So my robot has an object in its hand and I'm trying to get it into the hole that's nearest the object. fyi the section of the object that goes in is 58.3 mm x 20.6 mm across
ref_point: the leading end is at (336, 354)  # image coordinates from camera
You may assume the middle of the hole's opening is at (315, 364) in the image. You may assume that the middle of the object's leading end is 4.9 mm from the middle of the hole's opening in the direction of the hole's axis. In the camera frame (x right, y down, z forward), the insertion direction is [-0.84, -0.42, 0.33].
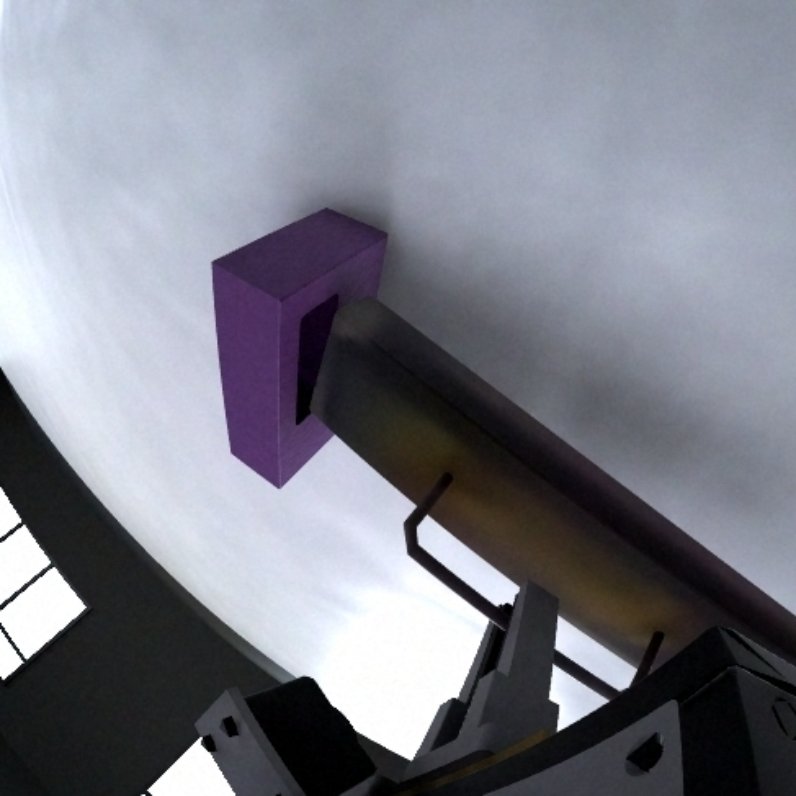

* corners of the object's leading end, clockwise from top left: (334, 308), (369, 292), (337, 389), (306, 409)
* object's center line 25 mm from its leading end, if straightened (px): (387, 384)
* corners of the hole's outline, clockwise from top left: (300, 317), (339, 290), (327, 398), (295, 427)
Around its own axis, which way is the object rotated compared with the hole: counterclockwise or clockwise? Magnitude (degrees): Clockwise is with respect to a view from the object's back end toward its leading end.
clockwise, 3 deg
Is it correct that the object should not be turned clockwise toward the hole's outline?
Yes
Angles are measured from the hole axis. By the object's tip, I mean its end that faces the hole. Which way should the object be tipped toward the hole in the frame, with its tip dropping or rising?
dropping
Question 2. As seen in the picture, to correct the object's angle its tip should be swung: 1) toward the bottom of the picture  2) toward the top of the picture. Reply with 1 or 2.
1
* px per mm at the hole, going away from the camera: 1.0
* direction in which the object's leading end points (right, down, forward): [-0.75, -0.56, 0.35]
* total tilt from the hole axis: 10 deg
